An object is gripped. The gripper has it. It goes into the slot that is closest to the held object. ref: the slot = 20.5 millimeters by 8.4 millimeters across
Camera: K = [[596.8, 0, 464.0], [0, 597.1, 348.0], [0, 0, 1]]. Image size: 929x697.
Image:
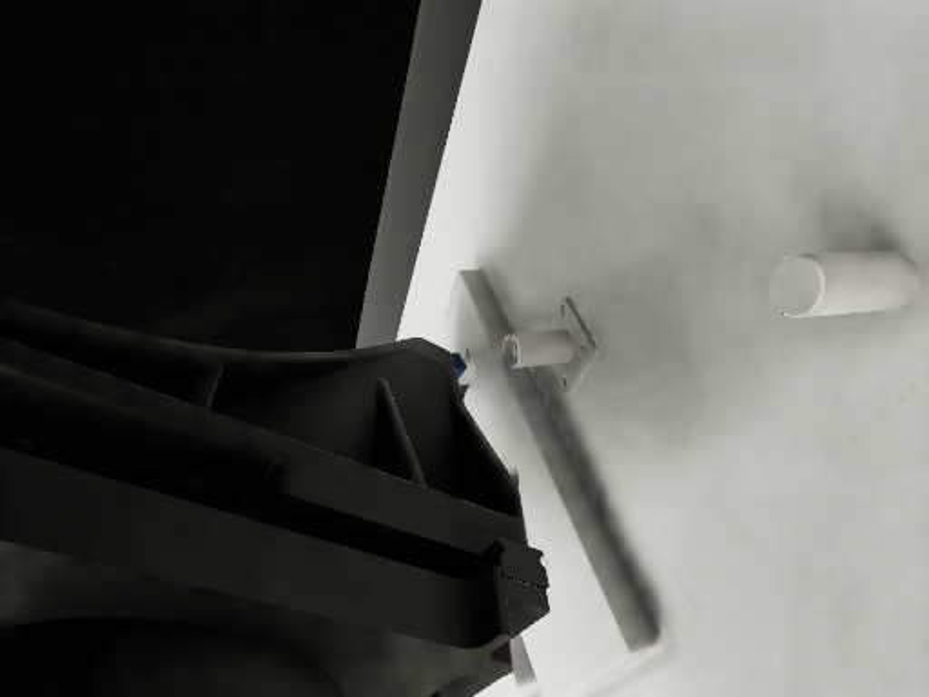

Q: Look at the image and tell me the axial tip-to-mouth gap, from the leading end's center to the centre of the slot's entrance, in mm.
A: 5.0 mm
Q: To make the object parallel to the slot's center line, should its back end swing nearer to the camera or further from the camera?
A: Further
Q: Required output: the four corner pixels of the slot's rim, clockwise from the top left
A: (467, 347), (475, 368), (459, 407), (452, 386)
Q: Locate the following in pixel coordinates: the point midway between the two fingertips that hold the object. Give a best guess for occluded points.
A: (411, 370)
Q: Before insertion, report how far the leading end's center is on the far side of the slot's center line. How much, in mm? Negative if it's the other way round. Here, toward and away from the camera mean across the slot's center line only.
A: 0.3
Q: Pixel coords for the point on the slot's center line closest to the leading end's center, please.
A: (448, 379)
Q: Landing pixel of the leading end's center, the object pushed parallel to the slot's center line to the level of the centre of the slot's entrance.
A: (462, 376)
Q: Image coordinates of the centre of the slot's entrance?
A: (463, 378)
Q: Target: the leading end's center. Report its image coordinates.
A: (448, 378)
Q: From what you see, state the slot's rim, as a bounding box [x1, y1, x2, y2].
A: [452, 347, 475, 407]
